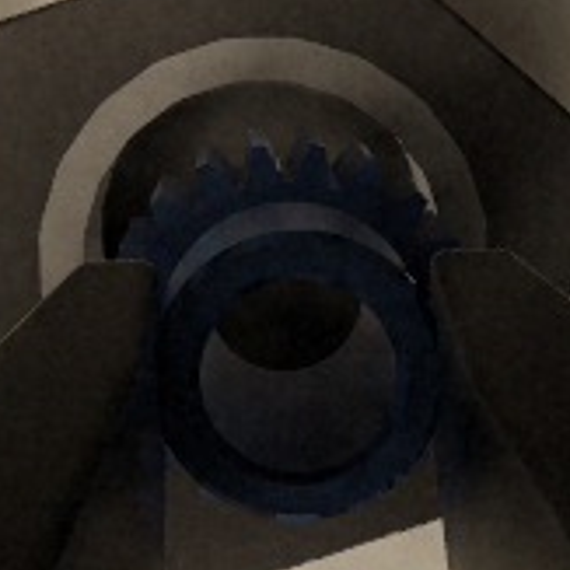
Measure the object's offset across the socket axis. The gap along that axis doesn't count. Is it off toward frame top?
No
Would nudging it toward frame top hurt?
No
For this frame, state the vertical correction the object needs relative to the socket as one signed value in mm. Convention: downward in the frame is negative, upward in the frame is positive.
+2 mm
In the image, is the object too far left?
No
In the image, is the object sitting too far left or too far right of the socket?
Right
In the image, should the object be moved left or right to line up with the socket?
Left
